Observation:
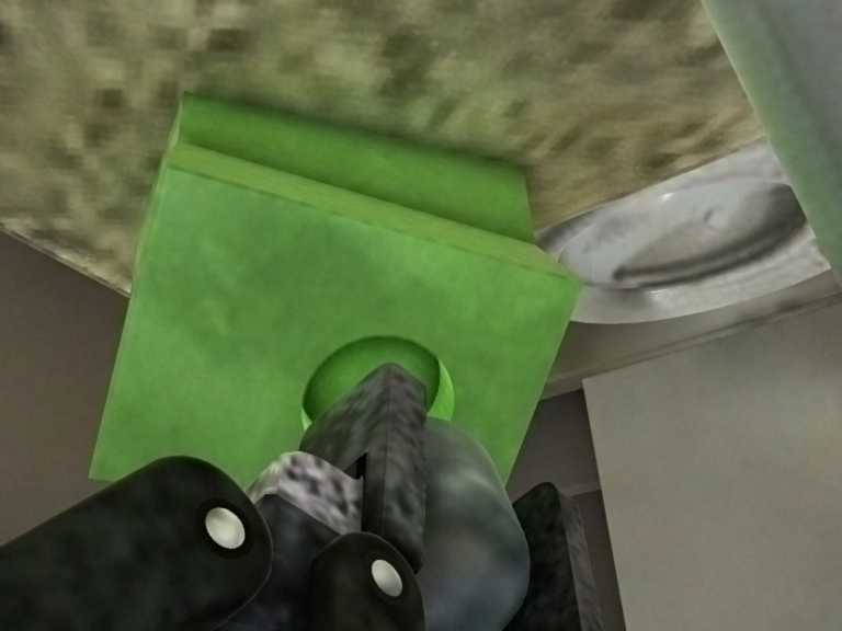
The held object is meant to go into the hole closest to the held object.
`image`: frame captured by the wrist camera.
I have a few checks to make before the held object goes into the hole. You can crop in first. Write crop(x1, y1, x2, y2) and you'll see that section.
crop(80, 131, 580, 631)
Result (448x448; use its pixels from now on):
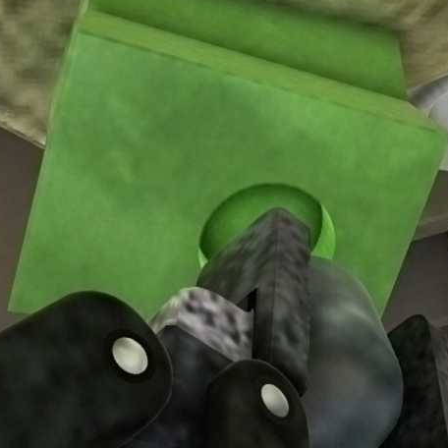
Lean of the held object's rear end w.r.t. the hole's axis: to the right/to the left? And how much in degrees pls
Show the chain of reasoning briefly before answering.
Leading end at (293,329)
20 mm back along its center line: (308,399)
If it were straight, that would be at (315,397)
The difference has a component of 7.9 px to the left
At about 6.41 px/mm, that's 7.9 / 6.41 = 1.2 mm
Its rear end leans asin(1.2 / 20) = 3° that way, so its leading end points to the right
=> left, 3°
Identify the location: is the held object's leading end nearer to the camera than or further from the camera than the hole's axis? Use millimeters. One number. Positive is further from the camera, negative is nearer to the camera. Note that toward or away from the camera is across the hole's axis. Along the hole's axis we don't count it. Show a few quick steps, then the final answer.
Leading end at (293,329), hole at (267,247)
Gap along the axis ≈ 41.0 mm
Pushed straight in, it lands at (262,237)
Its miss has a component of 11.3 px nearer to the camera
Scale that way ≈ 3.82 px/mm
Offset = 11.3 / 3.82 = 3.0 mm
=> -3.0
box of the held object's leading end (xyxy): [208, 254, 374, 400]
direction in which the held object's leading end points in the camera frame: [-0.13, -0.34, 0.93]
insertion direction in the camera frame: [-0.19, -0.32, 0.93]
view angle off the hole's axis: 27°
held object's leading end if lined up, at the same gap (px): (300,341)
